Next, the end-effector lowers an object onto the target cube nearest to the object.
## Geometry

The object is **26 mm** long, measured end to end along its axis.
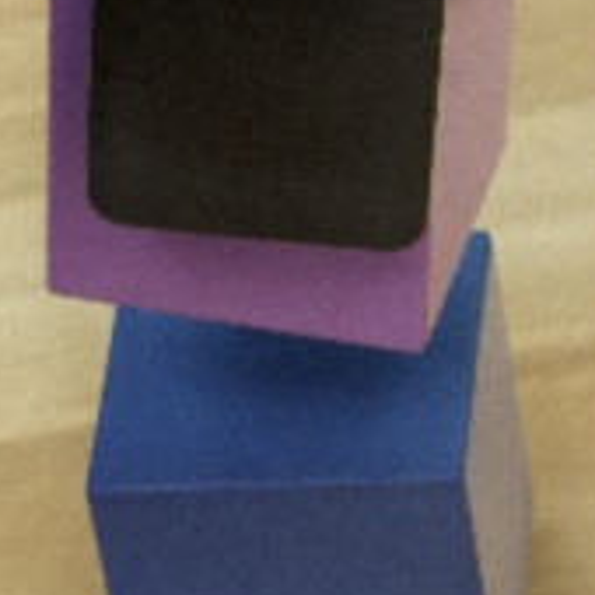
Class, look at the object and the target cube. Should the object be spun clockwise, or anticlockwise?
anticlockwise
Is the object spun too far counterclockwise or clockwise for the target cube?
Clockwise
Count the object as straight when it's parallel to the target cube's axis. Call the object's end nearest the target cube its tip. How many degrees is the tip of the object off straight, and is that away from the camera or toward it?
4°, toward the camera
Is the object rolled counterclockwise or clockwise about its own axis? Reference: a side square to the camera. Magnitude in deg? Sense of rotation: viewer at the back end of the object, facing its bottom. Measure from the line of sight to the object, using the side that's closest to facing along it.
Clockwise, 13 deg
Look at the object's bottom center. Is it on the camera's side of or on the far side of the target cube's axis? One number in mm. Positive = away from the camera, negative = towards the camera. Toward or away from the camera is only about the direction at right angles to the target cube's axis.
0
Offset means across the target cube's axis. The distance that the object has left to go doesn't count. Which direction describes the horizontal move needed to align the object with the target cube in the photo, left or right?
Left
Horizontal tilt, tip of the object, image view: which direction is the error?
Left
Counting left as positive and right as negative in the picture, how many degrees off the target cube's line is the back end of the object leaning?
-10°
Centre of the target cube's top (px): (290, 356)
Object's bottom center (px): (279, 221)
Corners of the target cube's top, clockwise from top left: (123, 241), (494, 224), (464, 476), (79, 491)
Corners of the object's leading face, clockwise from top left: (141, 90), (507, 147), (423, 359), (43, 297)
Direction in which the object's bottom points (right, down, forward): [-0.02, 0.82, 0.58]
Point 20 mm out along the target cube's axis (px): (247, 126)
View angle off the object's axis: 56 deg
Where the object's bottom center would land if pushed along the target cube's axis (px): (303, 353)
